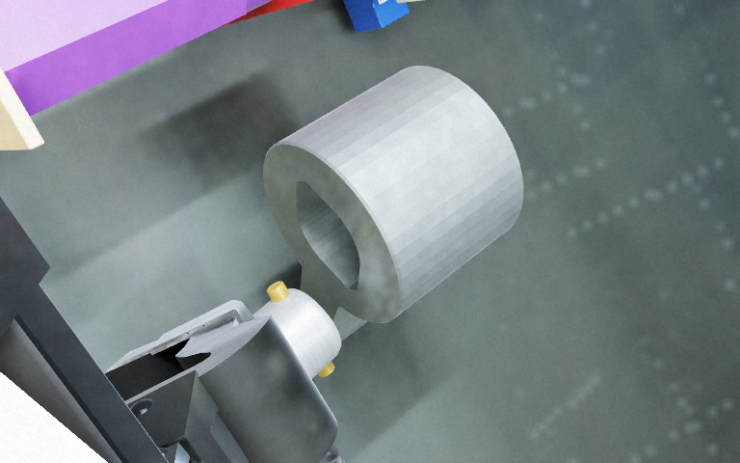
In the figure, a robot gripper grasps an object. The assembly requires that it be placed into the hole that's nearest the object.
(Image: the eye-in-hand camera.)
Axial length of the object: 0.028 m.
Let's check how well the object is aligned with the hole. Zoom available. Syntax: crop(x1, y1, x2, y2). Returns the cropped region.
crop(190, 73, 580, 463)
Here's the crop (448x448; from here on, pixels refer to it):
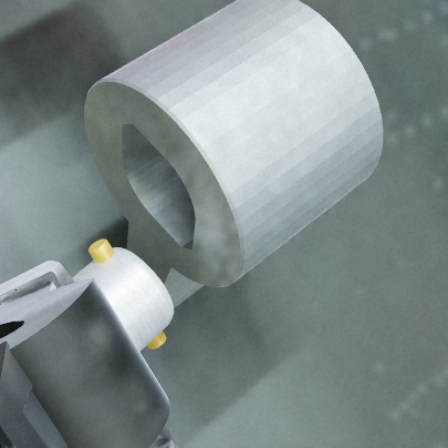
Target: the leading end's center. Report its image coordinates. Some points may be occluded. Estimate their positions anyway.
x=142, y=282
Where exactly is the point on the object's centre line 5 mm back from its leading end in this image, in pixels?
x=124, y=298
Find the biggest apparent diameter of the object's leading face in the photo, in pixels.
95 px
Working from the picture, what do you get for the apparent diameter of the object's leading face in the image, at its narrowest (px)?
33 px
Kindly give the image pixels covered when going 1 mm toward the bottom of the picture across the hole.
5.2
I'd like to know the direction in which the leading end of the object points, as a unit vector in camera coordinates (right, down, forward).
[0.68, -0.57, 0.46]
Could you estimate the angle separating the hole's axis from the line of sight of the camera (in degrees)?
66 degrees
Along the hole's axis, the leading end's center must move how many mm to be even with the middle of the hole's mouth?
9 mm
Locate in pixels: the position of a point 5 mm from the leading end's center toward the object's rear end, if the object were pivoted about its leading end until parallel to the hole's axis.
x=123, y=296
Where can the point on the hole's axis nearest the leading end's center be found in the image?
x=121, y=212
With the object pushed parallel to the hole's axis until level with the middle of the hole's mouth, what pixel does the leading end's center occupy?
x=176, y=257
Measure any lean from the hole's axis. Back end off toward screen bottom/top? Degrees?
Toward screen bottom, 5°
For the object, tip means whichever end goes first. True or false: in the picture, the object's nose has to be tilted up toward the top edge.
False
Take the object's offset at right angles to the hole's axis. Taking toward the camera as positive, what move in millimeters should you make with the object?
12 mm
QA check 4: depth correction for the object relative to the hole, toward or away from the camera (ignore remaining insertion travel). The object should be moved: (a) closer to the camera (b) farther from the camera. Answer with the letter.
a
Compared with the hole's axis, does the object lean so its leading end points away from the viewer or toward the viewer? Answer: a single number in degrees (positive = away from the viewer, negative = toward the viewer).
0
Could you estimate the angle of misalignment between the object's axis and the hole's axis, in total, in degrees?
5 degrees
